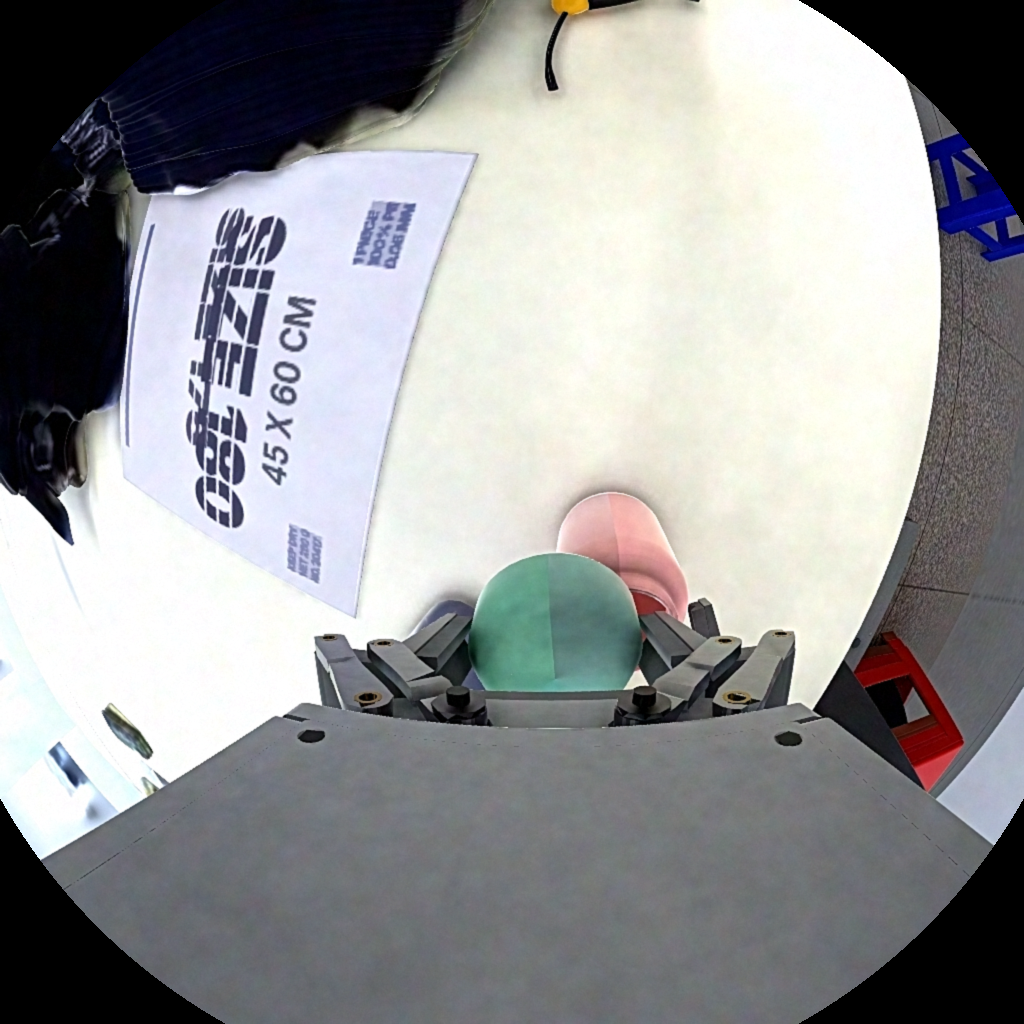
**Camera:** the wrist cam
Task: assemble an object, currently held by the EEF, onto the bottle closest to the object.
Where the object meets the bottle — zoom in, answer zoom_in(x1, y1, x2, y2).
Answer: zoom_in(260, 350, 690, 780)
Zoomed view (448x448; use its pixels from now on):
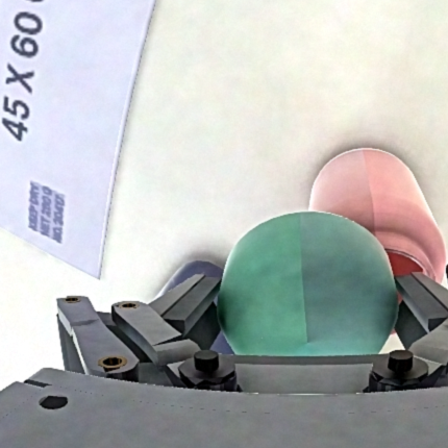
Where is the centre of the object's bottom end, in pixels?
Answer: (307, 281)
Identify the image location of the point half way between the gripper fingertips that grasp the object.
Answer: (307, 295)
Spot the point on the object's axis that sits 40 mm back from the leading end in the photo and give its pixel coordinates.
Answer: (307, 341)
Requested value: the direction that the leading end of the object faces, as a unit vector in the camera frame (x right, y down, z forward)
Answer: [0.09, -0.32, 0.94]
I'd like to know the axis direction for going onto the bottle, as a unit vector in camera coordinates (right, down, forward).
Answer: [0.17, -0.32, 0.93]
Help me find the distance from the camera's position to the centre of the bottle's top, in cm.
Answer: 20.3 cm
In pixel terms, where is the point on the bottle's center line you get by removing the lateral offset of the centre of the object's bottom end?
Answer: (378, 305)
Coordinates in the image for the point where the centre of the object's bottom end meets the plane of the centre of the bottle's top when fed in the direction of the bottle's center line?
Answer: (308, 272)
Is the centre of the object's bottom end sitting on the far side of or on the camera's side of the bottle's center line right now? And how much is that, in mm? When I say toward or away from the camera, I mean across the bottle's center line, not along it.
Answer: Camera's side, 14.1 mm
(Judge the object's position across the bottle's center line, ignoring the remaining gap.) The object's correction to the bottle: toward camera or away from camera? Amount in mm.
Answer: Away from camera, 14.1 mm.
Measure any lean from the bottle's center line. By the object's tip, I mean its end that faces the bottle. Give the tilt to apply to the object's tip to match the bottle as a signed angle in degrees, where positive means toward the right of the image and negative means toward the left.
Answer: +4°
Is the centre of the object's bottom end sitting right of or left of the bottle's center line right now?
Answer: Left
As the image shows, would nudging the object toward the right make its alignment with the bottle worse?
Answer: No
